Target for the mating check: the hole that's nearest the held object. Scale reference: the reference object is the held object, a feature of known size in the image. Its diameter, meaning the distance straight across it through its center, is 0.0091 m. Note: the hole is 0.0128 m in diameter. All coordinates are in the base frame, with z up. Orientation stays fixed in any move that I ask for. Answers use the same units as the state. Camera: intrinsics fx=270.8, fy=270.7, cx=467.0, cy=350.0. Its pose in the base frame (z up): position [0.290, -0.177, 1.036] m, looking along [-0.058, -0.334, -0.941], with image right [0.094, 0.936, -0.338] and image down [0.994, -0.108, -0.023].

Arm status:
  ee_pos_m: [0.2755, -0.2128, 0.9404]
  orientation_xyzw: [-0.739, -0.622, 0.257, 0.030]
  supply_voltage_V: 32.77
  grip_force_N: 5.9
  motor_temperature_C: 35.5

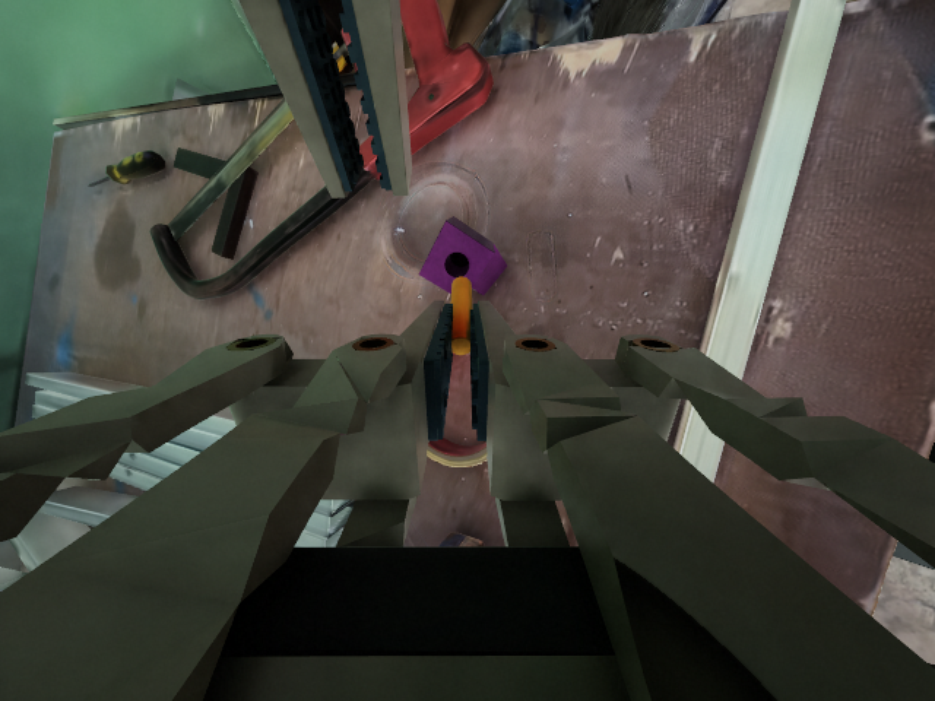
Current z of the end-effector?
0.9404 m
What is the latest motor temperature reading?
35.5 C
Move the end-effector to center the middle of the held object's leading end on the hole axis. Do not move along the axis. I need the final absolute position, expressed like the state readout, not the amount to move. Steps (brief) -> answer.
Now at [0.2755, -0.2128, 0.9404]
Move by [-0.0041, -0.0025, 0.0032]
x: 0.2755 - 0.0041 = 0.2714
y: -0.2128 - 0.0025 = -0.2153
z: 0.9404 + 0.0032 = 0.9436
Answer: [0.2714, -0.2153, 0.9436]
